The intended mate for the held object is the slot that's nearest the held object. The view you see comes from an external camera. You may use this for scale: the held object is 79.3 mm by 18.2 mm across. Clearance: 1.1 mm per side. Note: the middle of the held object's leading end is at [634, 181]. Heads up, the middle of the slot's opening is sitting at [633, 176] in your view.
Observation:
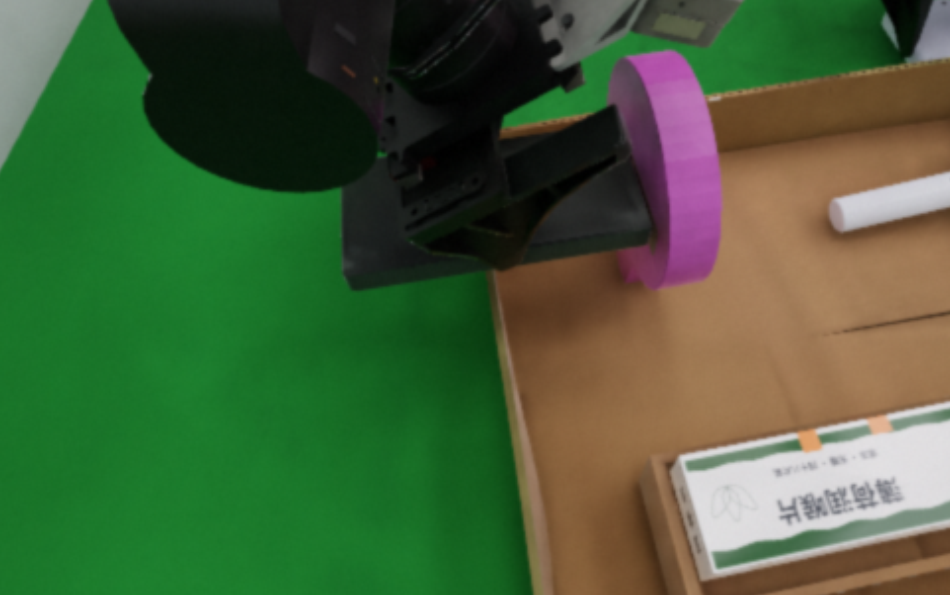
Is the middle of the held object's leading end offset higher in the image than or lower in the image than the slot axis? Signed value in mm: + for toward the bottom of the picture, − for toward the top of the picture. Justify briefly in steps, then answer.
Leading end at [634, 181], slot at [633, 176]
Gap along the axis ≈ 3.2 mm
Pushed straight in, it lands at [639, 180]
Its miss has a component of 4.4 px toward the bottom of the picture
Scale that way ≈ 1.76 px/mm
Offset = 4.4 / 1.76 = 2.5 mm
=> +2.5

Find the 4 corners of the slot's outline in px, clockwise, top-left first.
[617, 114], [653, 222], [649, 243], [615, 137]

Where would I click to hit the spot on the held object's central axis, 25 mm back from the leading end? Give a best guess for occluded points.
[590, 187]

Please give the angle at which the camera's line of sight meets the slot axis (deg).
77

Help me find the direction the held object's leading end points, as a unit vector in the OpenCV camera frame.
[0.99, -0.16, 0.07]

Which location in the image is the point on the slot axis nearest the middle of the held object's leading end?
[627, 177]

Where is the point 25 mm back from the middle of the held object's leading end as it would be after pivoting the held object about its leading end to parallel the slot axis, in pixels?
[590, 188]
